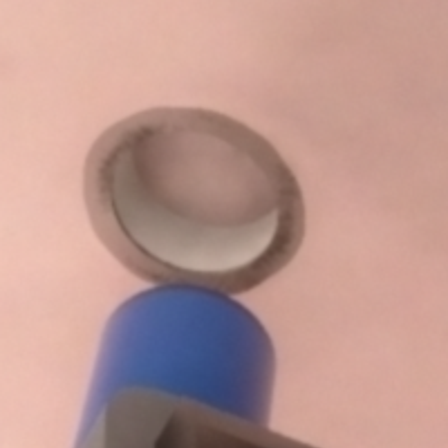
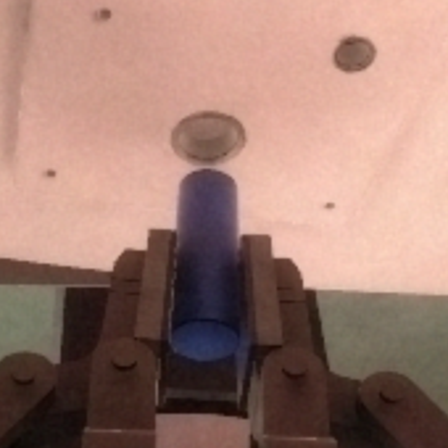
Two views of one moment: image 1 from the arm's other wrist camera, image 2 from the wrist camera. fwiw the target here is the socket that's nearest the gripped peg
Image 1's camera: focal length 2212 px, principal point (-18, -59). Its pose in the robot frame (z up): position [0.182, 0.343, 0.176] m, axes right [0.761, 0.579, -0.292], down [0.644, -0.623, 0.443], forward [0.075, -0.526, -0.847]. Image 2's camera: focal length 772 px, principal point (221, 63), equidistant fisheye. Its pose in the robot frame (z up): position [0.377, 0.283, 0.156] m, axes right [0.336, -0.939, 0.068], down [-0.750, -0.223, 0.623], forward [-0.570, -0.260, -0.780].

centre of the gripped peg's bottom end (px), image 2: (208, 189)
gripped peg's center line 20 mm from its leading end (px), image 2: (206, 245)
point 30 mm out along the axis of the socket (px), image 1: (121, 390)
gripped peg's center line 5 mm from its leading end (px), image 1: (181, 389)
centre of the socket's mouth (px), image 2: (208, 139)
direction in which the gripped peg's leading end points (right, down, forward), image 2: [0.00, -0.55, 0.83]
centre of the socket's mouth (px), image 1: (193, 204)
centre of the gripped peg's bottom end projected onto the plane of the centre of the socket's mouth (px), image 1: (238, 211)
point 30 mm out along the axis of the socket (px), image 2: (215, 218)
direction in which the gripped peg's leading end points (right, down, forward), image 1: [0.19, -0.42, 0.89]
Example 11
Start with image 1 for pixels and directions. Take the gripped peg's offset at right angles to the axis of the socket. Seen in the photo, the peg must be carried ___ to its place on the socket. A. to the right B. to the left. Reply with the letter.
B
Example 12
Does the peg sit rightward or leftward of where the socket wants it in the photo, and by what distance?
Rightward, 4.4 mm
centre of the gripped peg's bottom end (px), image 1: (187, 356)
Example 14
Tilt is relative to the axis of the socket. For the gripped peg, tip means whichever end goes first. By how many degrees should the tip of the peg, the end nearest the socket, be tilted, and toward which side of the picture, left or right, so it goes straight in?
5° to the right
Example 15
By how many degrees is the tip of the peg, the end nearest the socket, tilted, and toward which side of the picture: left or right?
5° to the left
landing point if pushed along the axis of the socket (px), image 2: (203, 128)
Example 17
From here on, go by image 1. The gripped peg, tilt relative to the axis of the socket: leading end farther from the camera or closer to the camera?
farther
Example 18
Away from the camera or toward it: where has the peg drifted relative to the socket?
Toward it
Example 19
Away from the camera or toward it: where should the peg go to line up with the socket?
Away from it
